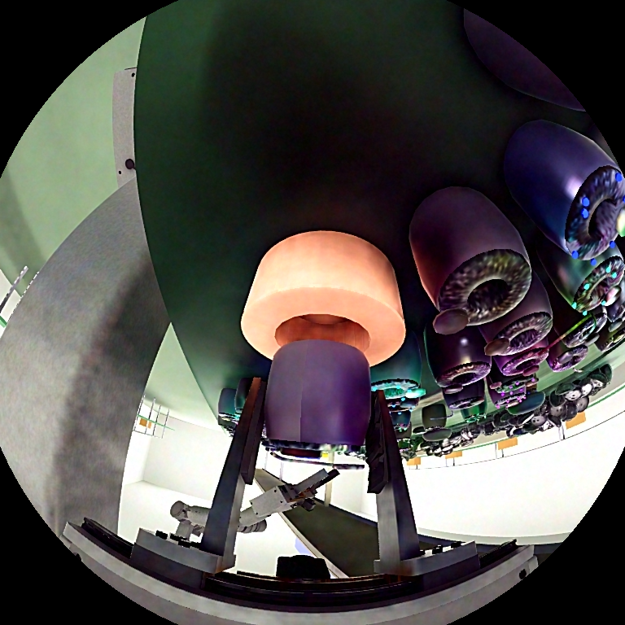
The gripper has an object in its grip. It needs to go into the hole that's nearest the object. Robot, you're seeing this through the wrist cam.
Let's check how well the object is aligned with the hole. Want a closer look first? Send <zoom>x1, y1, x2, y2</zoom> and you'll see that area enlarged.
<zoom>230, 300, 450, 520</zoom>
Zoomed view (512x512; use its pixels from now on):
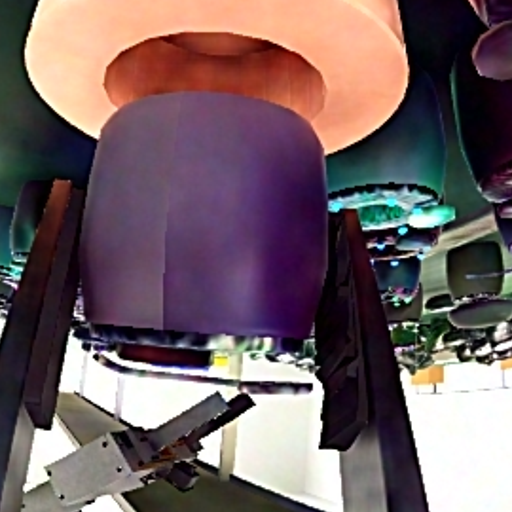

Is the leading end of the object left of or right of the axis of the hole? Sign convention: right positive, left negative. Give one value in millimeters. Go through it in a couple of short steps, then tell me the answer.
Leading end at (211, 139), hole at (214, 97)
Gap along the axis ≈ 10.5 mm
Pushed straight in, it lands at (214, 98)
Its miss has a component of 0.2 px right
Scale that way ≈ 4.24 px/mm
Offset = 0.2 / 4.24 = 0.0 mm
Answer: 0.0

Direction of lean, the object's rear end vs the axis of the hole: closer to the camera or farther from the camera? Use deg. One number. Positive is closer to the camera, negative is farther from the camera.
-3
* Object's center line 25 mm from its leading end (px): (203, 247)
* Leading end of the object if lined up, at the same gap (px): (211, 138)
